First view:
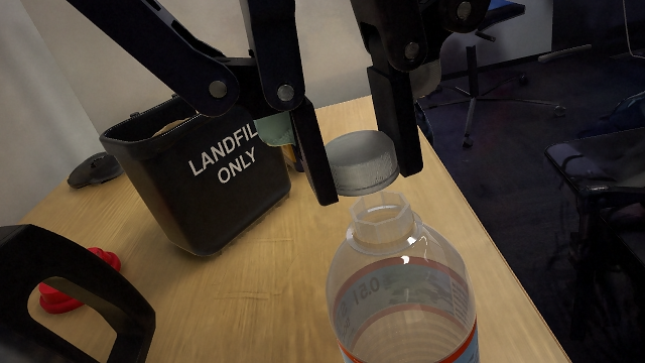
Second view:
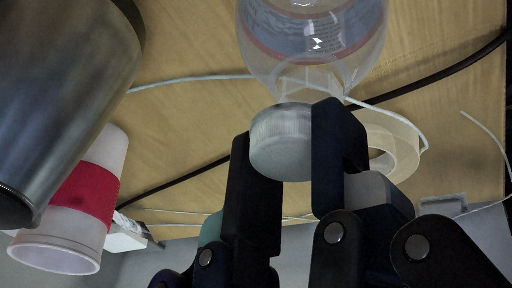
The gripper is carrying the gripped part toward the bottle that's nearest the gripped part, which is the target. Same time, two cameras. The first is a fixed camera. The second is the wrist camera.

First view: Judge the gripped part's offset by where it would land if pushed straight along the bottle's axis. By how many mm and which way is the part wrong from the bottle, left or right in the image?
3.7 mm left
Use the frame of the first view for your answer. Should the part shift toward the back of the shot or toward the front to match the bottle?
Toward the front
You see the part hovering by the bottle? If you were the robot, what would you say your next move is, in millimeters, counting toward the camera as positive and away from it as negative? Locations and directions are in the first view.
+4.8 mm
